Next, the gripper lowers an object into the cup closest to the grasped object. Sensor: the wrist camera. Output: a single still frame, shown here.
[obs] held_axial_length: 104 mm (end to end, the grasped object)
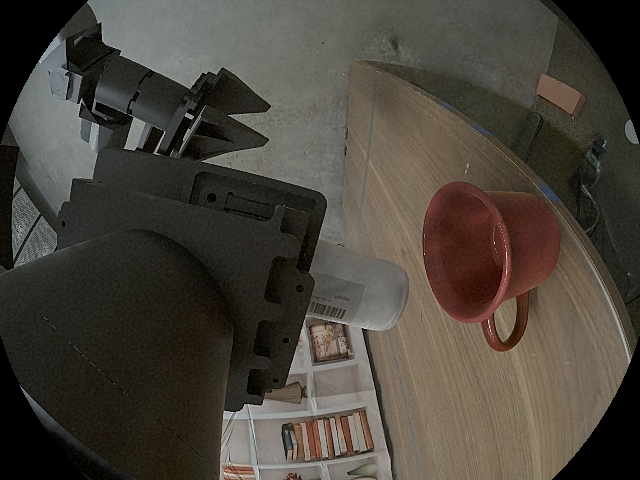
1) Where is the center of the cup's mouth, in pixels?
(455,254)
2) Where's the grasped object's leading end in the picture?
(396,299)
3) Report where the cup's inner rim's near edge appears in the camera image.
(500,237)
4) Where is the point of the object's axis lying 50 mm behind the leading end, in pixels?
(329,281)
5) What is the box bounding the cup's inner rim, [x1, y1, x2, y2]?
[423, 187, 502, 318]
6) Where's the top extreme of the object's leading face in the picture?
(402,271)
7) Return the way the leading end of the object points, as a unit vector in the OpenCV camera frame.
[0.96, 0.28, 0.00]
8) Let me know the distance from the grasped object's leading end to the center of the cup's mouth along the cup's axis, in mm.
36.2 mm
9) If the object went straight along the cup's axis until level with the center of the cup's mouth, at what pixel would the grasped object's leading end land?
(439,290)
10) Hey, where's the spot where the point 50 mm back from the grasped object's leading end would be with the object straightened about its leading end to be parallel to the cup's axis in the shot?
(326,310)
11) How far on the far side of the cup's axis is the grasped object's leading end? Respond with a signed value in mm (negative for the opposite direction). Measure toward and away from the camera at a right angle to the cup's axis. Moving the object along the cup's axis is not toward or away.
28.1
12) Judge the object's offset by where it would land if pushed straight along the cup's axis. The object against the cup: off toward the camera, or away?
away
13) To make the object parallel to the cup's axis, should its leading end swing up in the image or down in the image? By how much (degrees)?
up, 23°
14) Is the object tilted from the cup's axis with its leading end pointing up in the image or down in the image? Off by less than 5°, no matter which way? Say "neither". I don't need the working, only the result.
down
